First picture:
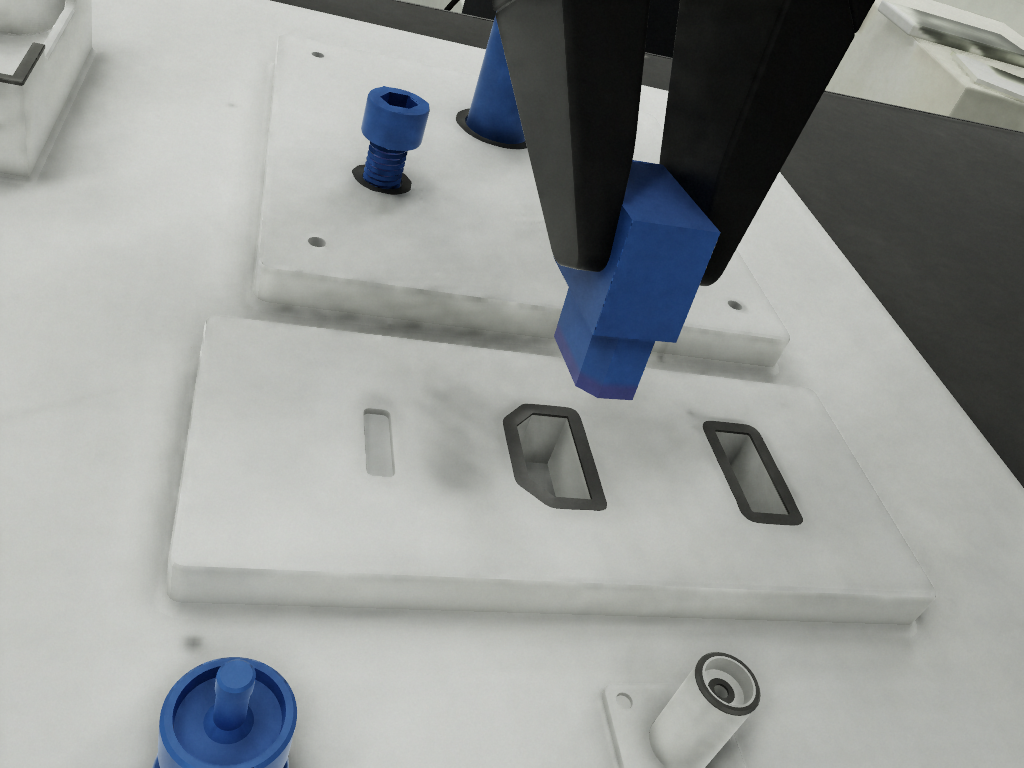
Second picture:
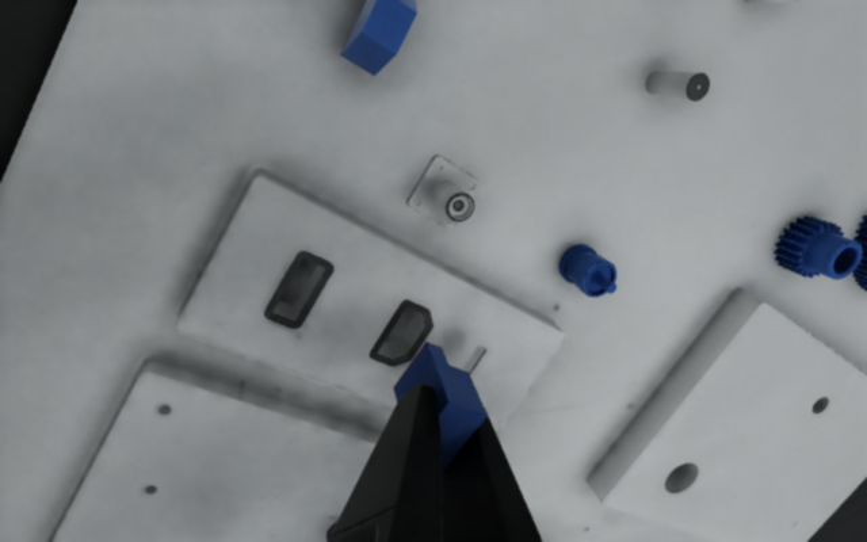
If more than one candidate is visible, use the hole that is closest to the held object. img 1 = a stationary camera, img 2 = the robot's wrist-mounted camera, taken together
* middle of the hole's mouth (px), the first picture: x=551, y=453
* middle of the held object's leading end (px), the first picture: x=589, y=362
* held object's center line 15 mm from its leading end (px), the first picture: x=620, y=272
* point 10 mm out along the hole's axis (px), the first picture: x=571, y=408
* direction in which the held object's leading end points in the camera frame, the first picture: [-0.23, 0.81, 0.54]
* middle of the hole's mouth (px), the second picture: x=404, y=335
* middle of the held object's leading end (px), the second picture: x=420, y=368
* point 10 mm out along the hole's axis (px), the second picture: x=411, y=352
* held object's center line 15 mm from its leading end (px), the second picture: x=433, y=405
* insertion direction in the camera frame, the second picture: [-0.27, -0.39, 0.88]
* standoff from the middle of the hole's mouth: 19.3 mm
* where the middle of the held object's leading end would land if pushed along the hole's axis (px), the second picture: x=405, y=335
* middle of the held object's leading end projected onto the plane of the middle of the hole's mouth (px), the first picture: x=549, y=454

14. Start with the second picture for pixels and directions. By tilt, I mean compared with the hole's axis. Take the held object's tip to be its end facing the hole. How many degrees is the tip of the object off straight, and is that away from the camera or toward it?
4.7°, toward the camera

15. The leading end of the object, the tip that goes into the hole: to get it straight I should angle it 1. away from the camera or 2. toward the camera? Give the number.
1

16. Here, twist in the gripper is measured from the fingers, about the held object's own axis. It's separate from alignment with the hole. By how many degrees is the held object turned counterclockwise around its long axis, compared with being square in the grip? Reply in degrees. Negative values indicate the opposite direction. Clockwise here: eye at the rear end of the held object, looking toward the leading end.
-0.3

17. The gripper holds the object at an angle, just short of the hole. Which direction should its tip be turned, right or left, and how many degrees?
Left, 3.7 degrees

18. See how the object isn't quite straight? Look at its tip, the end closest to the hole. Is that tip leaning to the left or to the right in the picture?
Right

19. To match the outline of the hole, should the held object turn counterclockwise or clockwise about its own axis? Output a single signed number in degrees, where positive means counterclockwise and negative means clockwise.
+0.3
